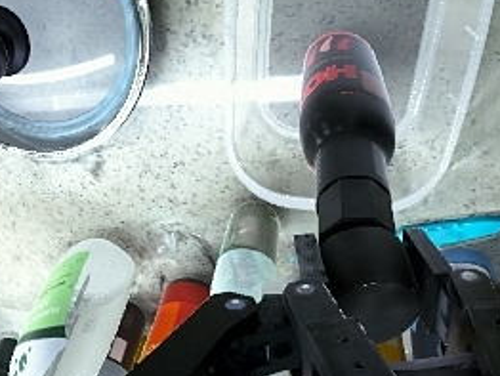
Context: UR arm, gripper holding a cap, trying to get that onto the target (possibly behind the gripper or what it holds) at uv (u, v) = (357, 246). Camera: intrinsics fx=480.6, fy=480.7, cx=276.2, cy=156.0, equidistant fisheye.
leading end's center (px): (358, 262)
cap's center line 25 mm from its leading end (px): (371, 316)
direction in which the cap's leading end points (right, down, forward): [-0.04, -0.52, 0.86]
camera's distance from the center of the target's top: 17.1 cm
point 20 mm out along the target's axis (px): (359, 289)
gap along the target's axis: 3.3 mm
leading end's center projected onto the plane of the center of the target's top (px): (357, 256)
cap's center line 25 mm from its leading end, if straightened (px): (361, 318)

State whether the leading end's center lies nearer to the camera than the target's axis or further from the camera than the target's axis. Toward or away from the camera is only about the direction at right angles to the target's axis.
further

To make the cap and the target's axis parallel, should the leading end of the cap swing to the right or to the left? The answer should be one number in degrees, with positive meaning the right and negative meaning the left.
7

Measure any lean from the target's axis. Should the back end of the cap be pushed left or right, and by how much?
Left, 7°
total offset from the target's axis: 4.9 mm
